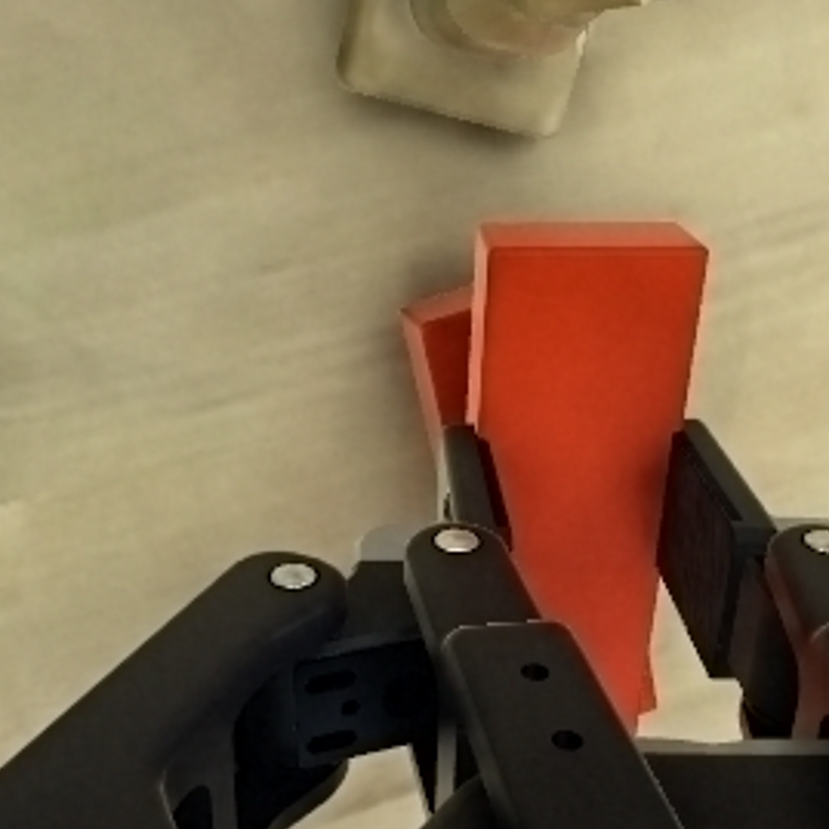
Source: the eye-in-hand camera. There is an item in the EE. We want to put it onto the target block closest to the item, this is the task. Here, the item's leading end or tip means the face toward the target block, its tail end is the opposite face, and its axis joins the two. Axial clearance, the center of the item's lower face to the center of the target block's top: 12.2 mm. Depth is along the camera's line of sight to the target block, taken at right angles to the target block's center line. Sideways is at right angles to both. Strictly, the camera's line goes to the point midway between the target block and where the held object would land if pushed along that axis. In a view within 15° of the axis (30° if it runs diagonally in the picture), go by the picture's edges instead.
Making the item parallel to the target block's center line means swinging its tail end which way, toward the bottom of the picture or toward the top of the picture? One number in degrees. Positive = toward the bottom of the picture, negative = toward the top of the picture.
-13
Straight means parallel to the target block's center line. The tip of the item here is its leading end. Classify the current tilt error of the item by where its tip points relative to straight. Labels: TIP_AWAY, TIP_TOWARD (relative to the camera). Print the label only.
TIP_AWAY
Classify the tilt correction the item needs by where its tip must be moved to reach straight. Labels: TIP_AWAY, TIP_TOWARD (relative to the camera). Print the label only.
TIP_TOWARD
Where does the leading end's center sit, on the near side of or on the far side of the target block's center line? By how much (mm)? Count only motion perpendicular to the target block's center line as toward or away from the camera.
Near side, 14.0 mm
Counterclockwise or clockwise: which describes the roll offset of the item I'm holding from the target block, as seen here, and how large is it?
Clockwise, 13°.
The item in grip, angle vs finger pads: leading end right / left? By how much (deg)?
Left, 1 deg
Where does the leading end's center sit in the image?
(552, 491)
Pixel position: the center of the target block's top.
(551, 536)
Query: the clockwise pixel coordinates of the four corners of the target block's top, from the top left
(418, 324), (591, 271), (662, 711), (517, 762)
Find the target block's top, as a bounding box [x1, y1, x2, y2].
[418, 271, 662, 762]
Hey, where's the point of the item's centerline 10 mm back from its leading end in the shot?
(564, 522)
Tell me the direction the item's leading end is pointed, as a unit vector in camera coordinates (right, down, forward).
[0.00, -0.44, 0.90]
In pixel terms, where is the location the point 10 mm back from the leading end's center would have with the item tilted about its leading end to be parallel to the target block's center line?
(578, 515)
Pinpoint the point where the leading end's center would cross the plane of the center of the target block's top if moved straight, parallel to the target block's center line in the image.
(524, 465)
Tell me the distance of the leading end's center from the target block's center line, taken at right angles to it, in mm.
15.0 mm
